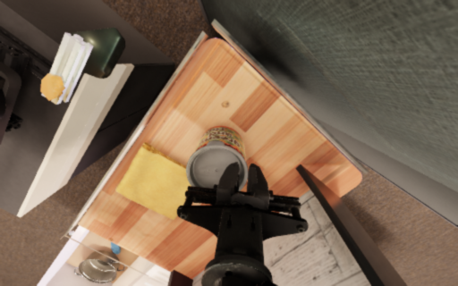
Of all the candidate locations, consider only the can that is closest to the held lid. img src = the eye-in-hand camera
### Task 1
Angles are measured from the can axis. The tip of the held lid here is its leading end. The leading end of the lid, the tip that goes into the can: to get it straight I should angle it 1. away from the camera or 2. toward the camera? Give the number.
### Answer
2
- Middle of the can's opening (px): [218, 167]
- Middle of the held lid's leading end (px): [217, 170]
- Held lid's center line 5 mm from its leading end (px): [217, 172]
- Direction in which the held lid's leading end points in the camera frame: [0.02, -0.35, 0.94]
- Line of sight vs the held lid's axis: 29 degrees
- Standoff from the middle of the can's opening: 5.5 mm
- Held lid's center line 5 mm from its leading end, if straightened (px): [217, 173]
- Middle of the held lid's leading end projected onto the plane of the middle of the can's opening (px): [218, 167]
